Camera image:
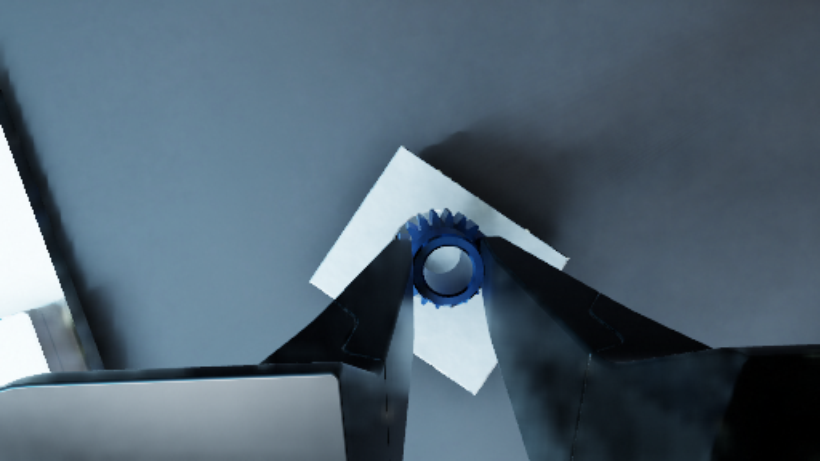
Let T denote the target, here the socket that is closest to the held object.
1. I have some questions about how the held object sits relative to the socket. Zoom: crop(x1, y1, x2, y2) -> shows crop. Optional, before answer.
crop(350, 150, 520, 320)
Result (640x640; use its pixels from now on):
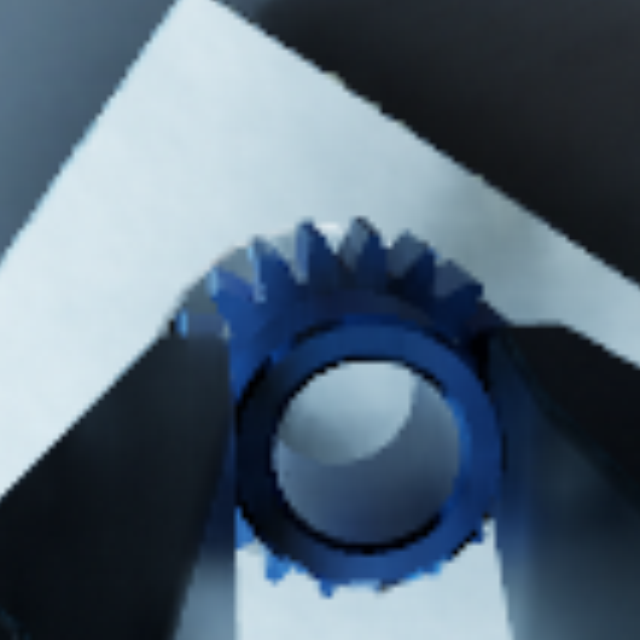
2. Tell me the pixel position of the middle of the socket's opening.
(314, 395)
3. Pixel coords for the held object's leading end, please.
(335, 386)
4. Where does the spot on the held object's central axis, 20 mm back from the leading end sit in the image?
(365, 455)
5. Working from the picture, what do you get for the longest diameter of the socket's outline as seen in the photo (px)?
341 px
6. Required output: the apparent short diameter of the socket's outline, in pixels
336 px
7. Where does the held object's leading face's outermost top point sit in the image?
(337, 216)
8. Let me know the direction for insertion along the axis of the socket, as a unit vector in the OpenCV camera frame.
[0.03, -0.01, 1.00]
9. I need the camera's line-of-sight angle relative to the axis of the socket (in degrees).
3°
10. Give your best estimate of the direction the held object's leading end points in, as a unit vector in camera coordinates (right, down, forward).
[-0.03, -0.15, 0.99]
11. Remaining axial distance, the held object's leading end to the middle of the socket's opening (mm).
Can't tell exactly from nearly end-on: roughly 5 to 20 mm. A side view would settle it.
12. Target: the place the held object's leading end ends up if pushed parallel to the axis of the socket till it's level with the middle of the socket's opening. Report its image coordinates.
(330, 376)
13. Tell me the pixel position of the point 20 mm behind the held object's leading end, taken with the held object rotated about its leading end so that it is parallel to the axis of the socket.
(345, 405)
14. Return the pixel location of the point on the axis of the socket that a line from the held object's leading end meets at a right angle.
(318, 408)
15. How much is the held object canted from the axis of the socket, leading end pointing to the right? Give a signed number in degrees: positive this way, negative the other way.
-3
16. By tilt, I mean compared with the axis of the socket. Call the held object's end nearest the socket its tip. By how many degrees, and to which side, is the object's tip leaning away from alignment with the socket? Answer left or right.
3 degrees, left
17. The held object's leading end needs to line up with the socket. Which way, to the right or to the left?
Left
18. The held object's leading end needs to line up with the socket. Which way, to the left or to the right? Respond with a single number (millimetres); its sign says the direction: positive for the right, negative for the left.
-1.2
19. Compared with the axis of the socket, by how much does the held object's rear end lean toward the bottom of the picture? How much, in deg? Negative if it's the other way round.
+8
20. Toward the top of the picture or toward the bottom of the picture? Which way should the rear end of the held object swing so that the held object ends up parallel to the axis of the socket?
Up
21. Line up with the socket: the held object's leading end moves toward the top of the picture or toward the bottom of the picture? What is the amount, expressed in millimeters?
Down, 1.4 mm
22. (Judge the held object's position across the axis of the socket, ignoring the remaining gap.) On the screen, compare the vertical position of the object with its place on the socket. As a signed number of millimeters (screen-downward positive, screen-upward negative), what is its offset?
-1.4 mm
